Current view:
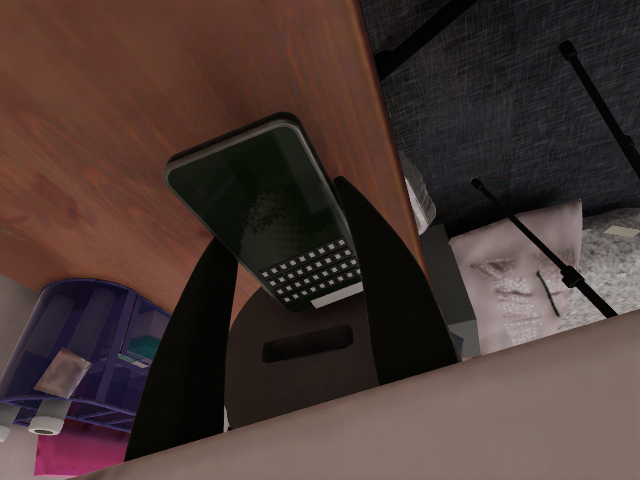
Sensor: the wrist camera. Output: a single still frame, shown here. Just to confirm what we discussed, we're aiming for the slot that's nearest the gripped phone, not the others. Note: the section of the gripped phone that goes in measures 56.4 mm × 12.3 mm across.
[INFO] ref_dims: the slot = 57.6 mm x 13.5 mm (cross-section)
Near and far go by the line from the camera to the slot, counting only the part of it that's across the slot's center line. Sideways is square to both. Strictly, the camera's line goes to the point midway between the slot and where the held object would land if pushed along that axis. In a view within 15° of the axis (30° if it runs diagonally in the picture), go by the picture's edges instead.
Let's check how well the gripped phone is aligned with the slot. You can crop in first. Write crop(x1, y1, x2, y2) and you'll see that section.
crop(150, 90, 480, 420)
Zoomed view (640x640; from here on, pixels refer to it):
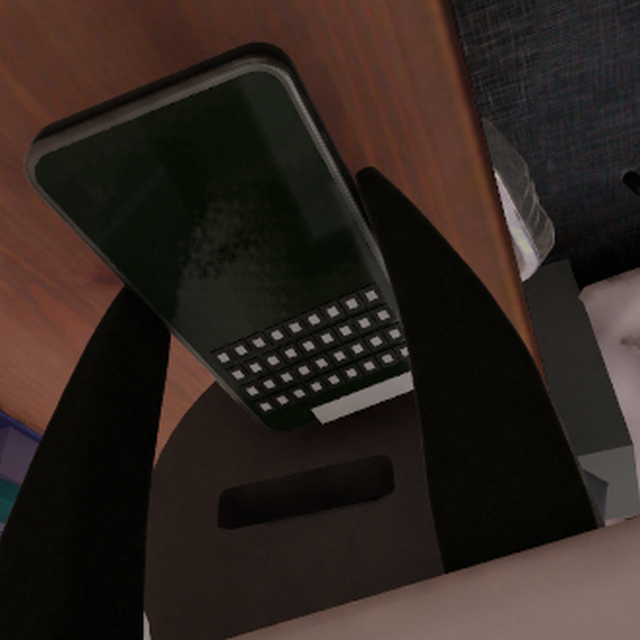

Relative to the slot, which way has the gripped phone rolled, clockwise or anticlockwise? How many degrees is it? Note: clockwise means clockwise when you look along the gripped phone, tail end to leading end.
Anticlockwise, 5.6 degrees

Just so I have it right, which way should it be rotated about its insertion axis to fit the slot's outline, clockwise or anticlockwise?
Clockwise

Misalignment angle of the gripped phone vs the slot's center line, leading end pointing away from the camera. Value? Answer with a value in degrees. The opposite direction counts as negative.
-11.5

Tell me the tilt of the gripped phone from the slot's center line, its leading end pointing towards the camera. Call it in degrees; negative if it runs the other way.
11.5
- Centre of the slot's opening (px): (302, 493)
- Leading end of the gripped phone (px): (358, 396)
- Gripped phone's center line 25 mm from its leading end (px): (317, 342)
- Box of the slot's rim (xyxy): [217, 455, 394, 528]
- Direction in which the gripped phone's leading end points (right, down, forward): [0.46, 0.67, 0.58]
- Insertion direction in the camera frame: [0.38, 0.56, 0.74]
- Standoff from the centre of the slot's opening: 18.5 mm
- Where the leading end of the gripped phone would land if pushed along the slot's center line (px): (380, 424)
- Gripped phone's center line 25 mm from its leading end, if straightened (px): (325, 353)
